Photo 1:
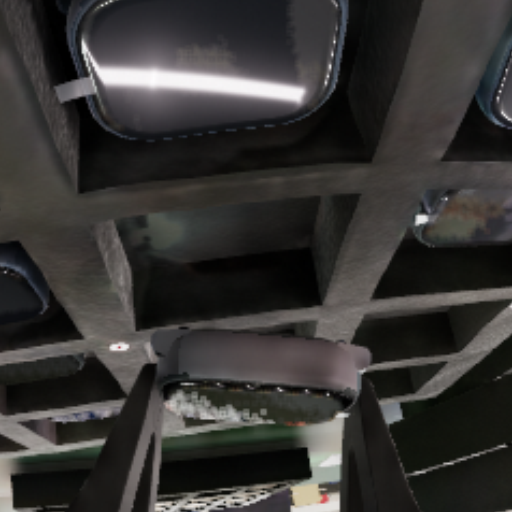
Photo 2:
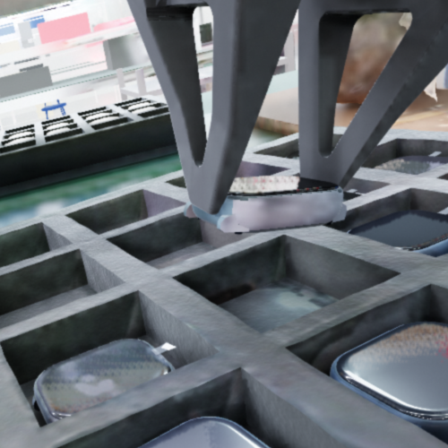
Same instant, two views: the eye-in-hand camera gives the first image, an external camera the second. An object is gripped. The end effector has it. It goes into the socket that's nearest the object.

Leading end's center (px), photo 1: [257, 350]
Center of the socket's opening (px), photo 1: [227, 271]
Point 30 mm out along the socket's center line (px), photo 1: [244, 383]
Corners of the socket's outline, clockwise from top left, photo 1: [86, 222], [362, 191], [322, 306], [134, 331]
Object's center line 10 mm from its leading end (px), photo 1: [255, 390]
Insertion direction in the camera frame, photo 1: [-0.16, -0.95, 0.27]
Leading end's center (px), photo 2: [261, 223]
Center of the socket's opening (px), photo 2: [275, 275]
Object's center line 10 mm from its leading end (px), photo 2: [264, 195]
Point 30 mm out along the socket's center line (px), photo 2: [270, 199]
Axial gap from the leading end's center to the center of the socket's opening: 22.4 mm
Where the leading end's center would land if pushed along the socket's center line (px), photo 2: [265, 279]
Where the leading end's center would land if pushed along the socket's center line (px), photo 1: [244, 268]

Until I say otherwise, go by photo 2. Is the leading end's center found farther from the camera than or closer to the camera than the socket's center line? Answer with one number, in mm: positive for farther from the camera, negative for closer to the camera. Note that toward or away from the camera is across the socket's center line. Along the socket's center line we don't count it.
-2.8

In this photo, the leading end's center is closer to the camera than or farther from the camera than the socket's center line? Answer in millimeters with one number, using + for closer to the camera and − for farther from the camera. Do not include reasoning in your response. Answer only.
+2.8

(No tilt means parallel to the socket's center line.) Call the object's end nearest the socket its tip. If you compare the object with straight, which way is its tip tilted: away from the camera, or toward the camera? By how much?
Toward the camera, 7.9 degrees

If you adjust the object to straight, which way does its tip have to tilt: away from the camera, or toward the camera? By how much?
Away from the camera, 7.9 degrees

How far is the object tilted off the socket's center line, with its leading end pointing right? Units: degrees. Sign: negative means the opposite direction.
-8.7

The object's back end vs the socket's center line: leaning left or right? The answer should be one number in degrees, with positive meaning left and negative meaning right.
-8.7

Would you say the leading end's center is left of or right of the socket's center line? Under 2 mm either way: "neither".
Left

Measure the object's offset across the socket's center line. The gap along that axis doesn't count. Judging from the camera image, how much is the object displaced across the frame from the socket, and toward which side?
3.4 mm toward the left

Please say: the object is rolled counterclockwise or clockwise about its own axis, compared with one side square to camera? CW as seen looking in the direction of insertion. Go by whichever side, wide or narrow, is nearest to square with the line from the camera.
Counterclockwise
